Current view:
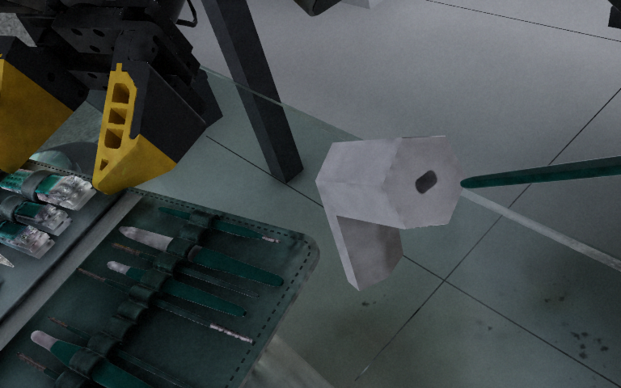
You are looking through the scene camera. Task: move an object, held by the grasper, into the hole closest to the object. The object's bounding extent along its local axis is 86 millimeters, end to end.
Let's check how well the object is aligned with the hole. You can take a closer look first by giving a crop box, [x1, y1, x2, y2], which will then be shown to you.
[380, 100, 570, 290]
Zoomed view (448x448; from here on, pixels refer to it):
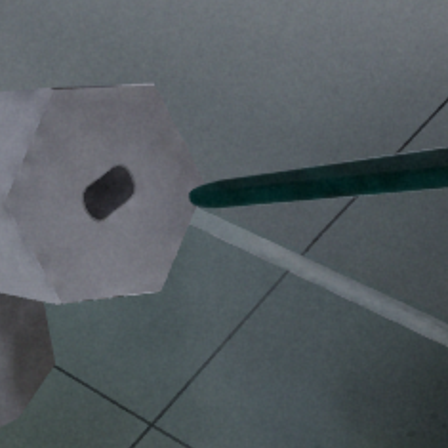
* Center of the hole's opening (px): (109, 192)
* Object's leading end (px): (194, 197)
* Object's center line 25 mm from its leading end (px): (428, 168)
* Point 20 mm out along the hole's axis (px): (228, 199)
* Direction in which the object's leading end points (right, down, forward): [-0.60, 0.08, 0.80]
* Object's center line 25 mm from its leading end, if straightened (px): (387, 207)
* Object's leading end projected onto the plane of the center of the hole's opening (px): (110, 192)

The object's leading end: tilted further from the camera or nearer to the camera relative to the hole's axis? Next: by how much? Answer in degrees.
Nearer, 13°

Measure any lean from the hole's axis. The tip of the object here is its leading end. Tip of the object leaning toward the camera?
Yes

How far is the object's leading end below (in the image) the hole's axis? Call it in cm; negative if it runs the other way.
-0.01

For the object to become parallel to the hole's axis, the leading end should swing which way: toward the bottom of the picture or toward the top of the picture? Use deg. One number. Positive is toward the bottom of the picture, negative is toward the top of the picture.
-8
